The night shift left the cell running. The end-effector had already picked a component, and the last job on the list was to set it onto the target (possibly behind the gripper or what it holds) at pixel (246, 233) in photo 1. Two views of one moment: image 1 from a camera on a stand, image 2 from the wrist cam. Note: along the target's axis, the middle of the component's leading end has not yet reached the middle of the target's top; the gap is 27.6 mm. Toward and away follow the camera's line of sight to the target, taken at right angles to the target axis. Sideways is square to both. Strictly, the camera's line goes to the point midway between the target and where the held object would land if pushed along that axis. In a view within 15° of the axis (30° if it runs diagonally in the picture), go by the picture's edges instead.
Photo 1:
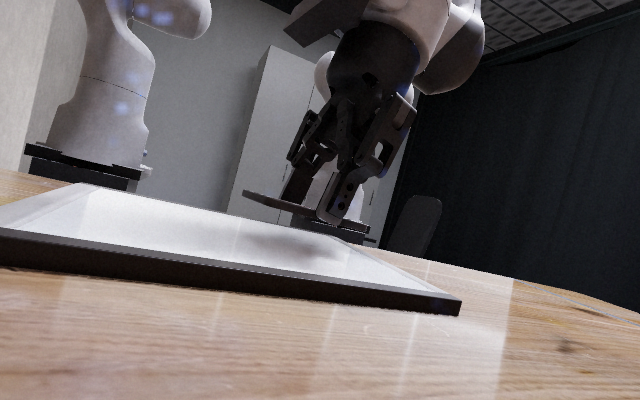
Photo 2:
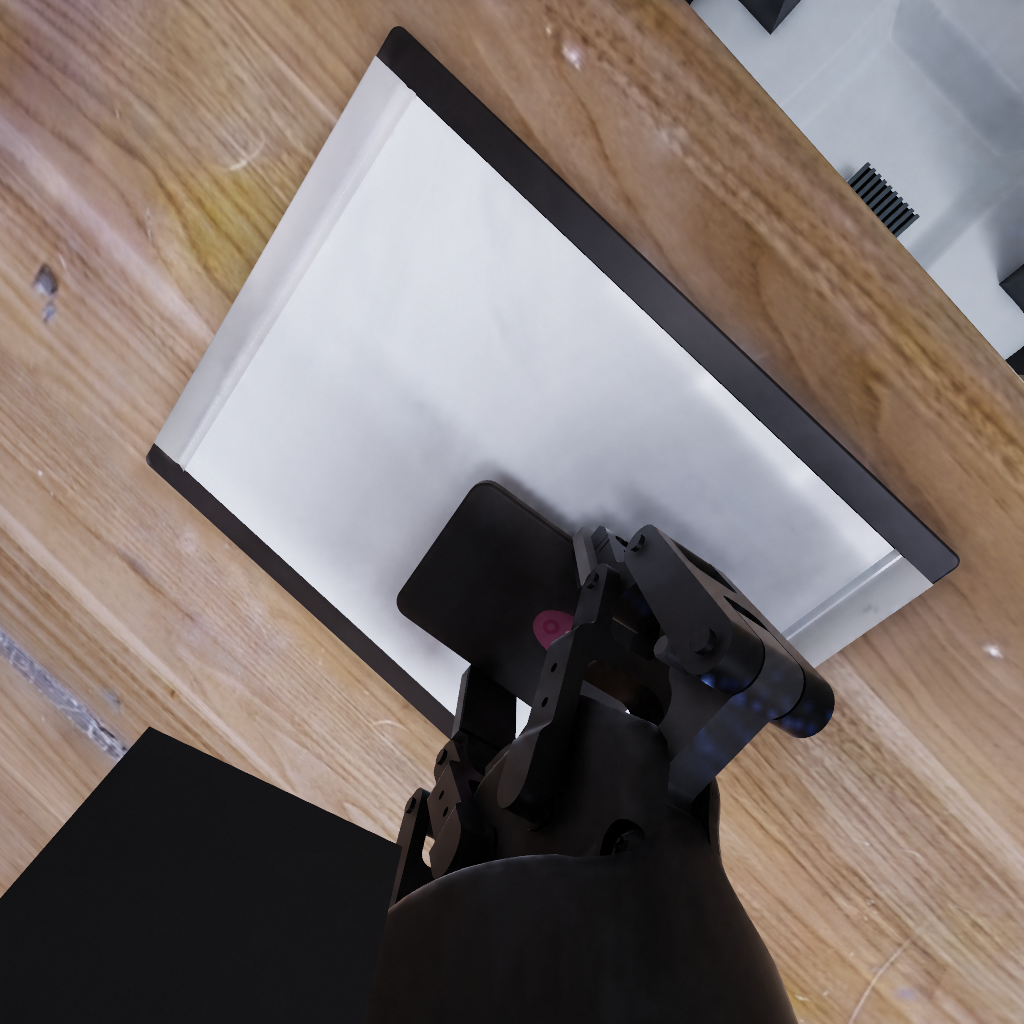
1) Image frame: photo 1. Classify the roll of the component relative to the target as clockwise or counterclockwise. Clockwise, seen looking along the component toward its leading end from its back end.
counterclockwise
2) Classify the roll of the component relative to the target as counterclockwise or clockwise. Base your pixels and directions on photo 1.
counterclockwise
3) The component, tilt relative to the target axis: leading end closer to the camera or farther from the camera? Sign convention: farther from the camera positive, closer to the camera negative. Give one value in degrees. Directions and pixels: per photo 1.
-2
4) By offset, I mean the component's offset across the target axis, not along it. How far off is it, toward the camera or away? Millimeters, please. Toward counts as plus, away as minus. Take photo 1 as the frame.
-5 mm
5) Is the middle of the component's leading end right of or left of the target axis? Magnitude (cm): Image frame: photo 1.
4.2 cm right
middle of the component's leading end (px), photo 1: [303, 214]
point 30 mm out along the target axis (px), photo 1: [255, 199]
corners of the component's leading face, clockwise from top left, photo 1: [238, 195], [328, 219], [368, 233], [267, 206]
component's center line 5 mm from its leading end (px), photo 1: [305, 208]
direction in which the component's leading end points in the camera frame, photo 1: [-0.28, 0.96, -0.02]
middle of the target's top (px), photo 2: [493, 504]
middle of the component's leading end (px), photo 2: [539, 613]
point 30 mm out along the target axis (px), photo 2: [473, 524]
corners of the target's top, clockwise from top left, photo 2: [394, 17], [968, 562], [562, 844], [141, 460]
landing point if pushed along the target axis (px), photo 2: [550, 584]
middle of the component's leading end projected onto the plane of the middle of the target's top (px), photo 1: [295, 244]
